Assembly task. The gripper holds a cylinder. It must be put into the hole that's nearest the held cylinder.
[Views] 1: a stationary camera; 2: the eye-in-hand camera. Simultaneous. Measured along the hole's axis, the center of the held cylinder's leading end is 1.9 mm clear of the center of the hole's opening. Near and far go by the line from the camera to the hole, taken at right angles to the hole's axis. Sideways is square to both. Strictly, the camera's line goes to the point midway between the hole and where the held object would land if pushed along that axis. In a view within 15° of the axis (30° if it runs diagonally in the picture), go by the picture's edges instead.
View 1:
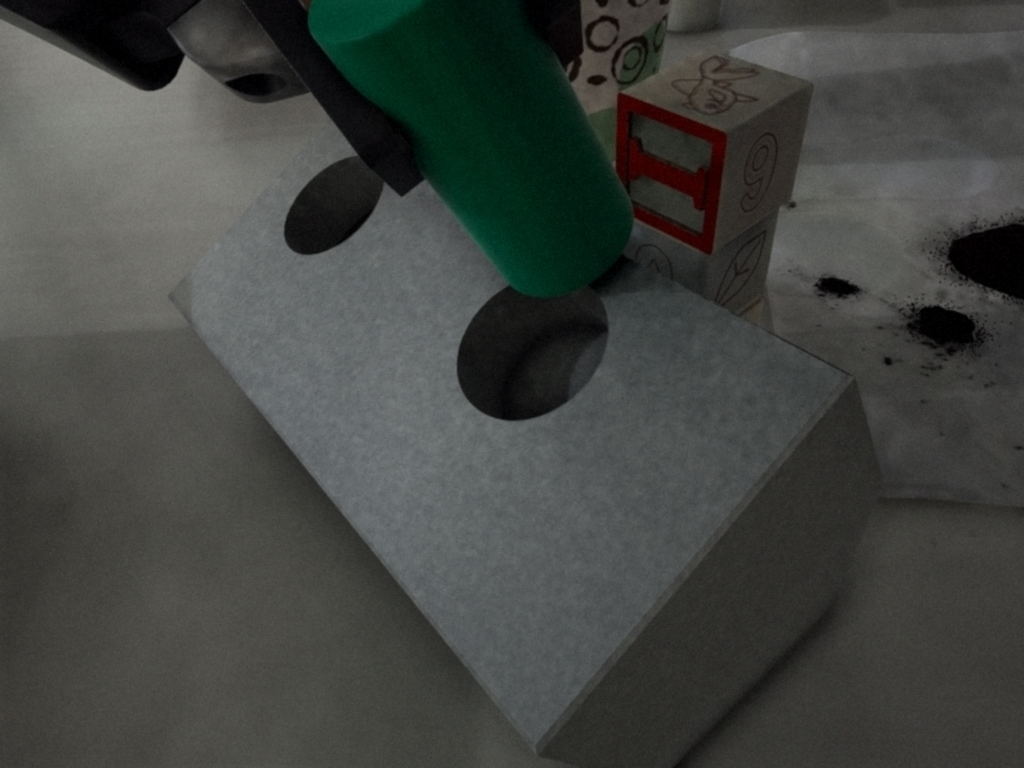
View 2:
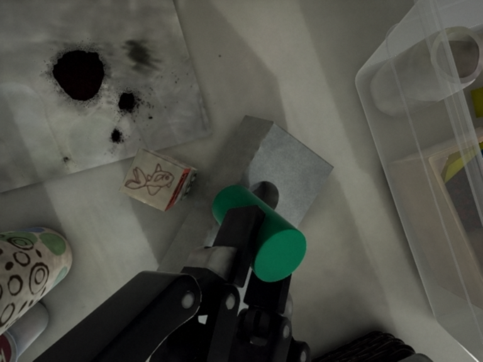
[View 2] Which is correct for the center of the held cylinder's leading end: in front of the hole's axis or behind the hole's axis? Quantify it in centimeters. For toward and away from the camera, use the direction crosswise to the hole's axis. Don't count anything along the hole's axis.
1.78 cm in front
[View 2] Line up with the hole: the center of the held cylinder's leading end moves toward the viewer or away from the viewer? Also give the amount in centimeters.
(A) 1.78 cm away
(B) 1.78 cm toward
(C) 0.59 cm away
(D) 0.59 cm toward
A
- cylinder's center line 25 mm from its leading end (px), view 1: (504, 145)
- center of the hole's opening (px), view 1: (529, 344)
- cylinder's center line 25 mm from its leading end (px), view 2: (248, 222)
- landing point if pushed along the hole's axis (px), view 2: (231, 203)
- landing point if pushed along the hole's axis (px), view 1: (568, 242)
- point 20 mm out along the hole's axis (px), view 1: (476, 283)
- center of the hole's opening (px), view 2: (260, 201)
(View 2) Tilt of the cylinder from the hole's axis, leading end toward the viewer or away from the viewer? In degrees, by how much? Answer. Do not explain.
0°
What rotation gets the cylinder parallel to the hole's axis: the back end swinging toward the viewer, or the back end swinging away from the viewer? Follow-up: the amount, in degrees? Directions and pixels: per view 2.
0°
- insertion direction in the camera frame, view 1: [0.46, 0.46, 0.76]
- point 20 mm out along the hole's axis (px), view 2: (275, 214)
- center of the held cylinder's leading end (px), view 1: (564, 236)
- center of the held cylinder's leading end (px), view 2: (232, 204)
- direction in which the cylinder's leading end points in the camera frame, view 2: [-0.41, -0.34, 0.85]
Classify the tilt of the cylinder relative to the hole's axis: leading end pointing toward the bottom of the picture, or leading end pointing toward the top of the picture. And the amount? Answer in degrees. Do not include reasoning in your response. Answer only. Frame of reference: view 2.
1° up
